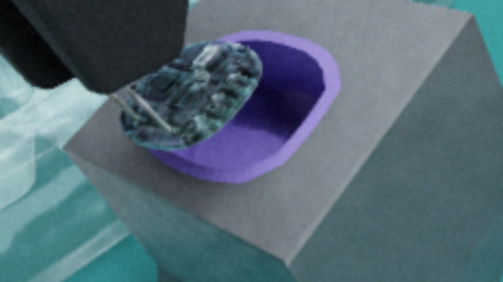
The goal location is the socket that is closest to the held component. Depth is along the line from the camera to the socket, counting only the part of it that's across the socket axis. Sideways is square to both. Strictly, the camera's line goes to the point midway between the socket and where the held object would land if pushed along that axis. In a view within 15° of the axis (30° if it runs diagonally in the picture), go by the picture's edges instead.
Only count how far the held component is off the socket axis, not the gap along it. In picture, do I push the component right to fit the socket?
Yes
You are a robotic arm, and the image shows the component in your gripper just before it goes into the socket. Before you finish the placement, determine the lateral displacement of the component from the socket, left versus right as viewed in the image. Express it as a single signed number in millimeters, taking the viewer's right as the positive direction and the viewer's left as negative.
-5.6 mm
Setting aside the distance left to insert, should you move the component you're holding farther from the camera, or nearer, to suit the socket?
Farther
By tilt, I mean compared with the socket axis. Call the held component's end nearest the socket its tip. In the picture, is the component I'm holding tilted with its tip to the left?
No
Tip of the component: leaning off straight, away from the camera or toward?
Toward
